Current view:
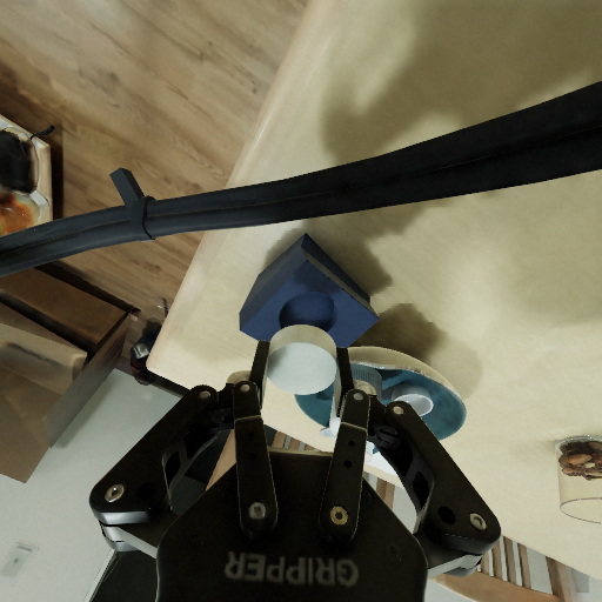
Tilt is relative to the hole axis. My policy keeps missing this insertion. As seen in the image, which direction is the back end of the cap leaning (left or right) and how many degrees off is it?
Left, 12 degrees
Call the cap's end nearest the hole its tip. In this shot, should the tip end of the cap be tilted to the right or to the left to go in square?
It should be tilted to the left.
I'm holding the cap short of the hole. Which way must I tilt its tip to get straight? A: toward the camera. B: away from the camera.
A
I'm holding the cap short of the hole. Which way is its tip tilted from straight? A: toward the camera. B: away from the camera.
B
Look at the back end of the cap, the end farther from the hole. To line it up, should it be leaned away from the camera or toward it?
Away
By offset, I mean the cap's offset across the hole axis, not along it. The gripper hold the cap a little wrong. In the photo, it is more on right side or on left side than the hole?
Left side
